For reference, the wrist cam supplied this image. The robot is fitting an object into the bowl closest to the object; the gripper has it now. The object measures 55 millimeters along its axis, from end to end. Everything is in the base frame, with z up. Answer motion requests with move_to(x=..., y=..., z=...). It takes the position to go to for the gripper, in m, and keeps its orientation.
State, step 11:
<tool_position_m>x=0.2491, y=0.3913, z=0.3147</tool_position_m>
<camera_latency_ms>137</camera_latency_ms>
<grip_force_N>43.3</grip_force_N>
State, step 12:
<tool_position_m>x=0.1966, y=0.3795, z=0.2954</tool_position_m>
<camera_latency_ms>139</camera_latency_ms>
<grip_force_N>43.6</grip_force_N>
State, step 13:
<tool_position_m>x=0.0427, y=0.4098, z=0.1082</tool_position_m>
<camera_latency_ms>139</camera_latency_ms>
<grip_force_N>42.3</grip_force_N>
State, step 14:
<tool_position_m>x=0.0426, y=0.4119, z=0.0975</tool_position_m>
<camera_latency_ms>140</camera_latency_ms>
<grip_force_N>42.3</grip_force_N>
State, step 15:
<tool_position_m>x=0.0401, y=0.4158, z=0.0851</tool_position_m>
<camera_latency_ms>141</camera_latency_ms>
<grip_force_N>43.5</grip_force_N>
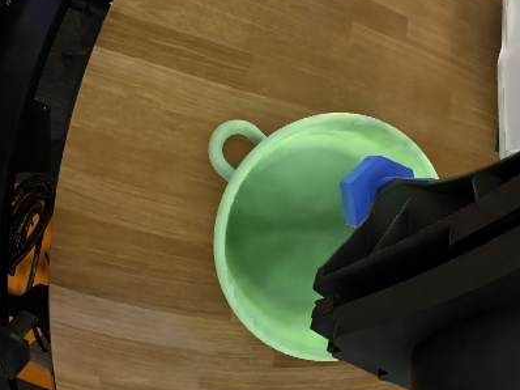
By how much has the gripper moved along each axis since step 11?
x=-0.2090, y=0.0245, z=-0.2296
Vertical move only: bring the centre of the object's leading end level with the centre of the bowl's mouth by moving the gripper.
move_to(x=0.0401, y=0.4158, z=0.0844)
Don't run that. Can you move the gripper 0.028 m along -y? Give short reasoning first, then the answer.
Now at x=0.0401, y=0.4158, z=0.0851
Move by x=0.0000, y=-0.0280, z=0.0000
x: 0.0401 + 0.0000 = 0.0401
y: 0.4158 - 0.0280 = 0.3878
z: 0.0851 + 0.0000 = 0.0851
Answer: move_to(x=0.0401, y=0.3878, z=0.0851)
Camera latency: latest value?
141 ms
